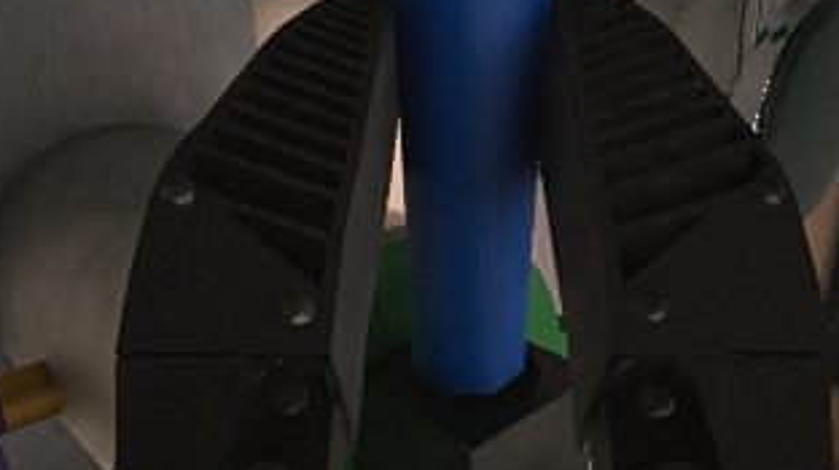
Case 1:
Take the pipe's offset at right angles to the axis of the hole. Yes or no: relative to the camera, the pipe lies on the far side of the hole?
No

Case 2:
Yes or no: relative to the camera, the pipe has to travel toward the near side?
No

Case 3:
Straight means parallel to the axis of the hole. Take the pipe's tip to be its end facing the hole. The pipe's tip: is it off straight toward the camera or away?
Away, by 15°.

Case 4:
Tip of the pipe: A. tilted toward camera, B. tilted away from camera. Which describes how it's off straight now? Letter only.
B
